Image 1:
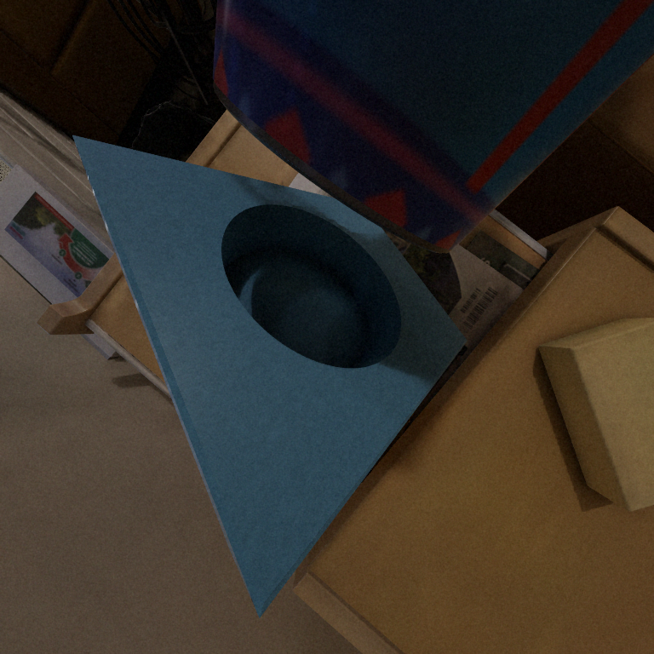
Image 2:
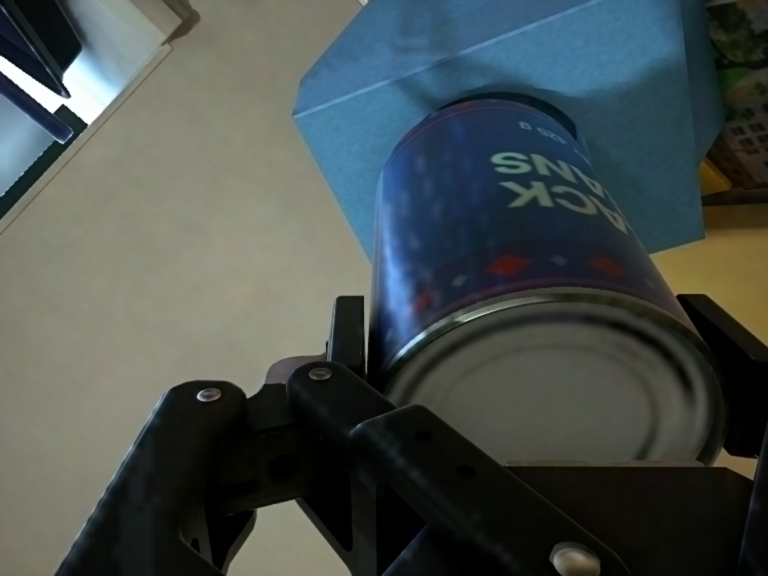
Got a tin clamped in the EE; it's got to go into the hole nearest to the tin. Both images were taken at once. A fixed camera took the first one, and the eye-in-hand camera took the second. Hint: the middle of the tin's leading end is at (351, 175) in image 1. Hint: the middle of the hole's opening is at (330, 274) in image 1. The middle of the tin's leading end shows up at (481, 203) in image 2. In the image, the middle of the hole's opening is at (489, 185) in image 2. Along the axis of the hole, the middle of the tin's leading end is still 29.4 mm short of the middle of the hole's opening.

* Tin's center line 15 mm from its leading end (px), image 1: (384, 110)
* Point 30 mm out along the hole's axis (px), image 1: (382, 207)
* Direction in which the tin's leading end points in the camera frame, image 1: [-0.46, 0.60, 0.66]
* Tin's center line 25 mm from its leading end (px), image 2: (490, 238)
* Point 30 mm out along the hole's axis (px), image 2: (498, 231)
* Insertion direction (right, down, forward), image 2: [0.01, -0.66, 0.75]
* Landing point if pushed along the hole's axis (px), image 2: (473, 159)
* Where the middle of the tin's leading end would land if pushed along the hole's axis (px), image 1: (309, 249)
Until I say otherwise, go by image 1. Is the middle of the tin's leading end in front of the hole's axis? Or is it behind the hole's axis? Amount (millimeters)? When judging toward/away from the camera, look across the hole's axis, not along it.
Behind, 5.7 mm
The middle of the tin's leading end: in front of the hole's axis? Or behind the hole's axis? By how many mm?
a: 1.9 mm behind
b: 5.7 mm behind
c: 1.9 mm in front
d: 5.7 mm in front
b
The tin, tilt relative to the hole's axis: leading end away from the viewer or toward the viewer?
Toward
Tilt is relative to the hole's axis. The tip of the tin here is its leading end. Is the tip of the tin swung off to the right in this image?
Yes.
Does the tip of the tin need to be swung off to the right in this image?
No.
